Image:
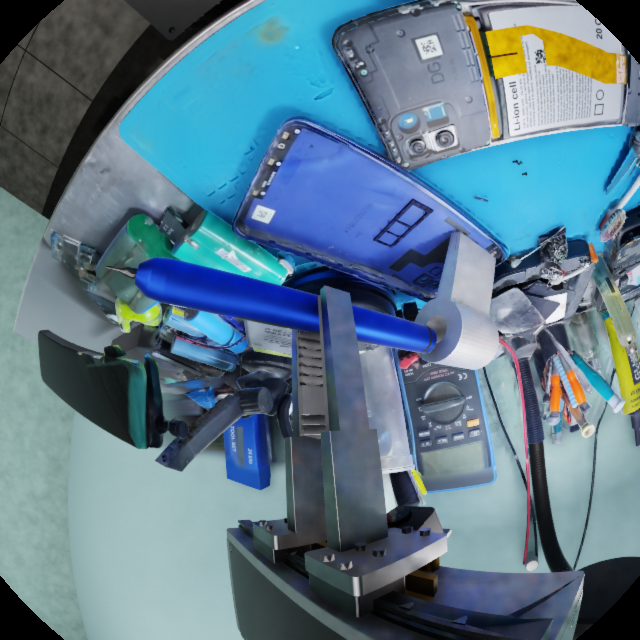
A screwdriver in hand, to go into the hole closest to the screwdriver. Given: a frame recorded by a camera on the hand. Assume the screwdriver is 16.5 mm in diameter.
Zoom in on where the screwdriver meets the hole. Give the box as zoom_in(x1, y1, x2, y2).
zoom_in(350, 280, 470, 400)
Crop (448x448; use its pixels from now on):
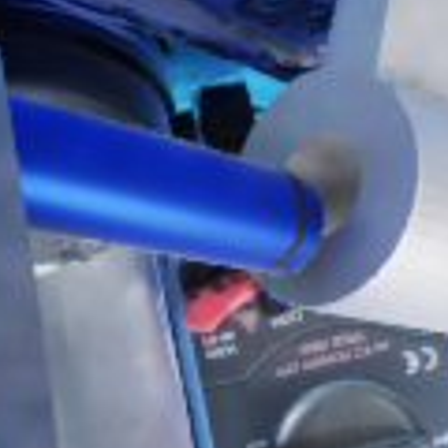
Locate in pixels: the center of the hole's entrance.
(319, 184)
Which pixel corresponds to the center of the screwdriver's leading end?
(289, 224)
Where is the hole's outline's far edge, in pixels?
(282, 174)
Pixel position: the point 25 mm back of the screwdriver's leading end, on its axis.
(184, 200)
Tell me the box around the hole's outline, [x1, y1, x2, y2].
[279, 131, 361, 236]
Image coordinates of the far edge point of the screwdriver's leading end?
(253, 214)
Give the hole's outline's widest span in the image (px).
107
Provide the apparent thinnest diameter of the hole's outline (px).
78
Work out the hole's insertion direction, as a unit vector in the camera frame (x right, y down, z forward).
[0.88, 0.21, 0.44]
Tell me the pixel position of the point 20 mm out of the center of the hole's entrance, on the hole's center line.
(235, 159)
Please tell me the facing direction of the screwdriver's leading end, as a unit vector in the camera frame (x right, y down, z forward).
[0.85, 0.19, 0.49]
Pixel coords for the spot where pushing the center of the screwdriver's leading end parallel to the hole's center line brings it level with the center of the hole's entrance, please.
(301, 228)
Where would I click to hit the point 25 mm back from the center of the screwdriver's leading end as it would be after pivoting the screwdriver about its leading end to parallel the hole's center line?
(178, 196)
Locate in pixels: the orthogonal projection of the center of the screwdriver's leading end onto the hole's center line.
(306, 180)
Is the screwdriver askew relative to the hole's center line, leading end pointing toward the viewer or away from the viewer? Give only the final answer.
away
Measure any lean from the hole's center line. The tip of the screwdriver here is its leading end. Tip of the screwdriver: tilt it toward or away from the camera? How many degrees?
Toward, 4°
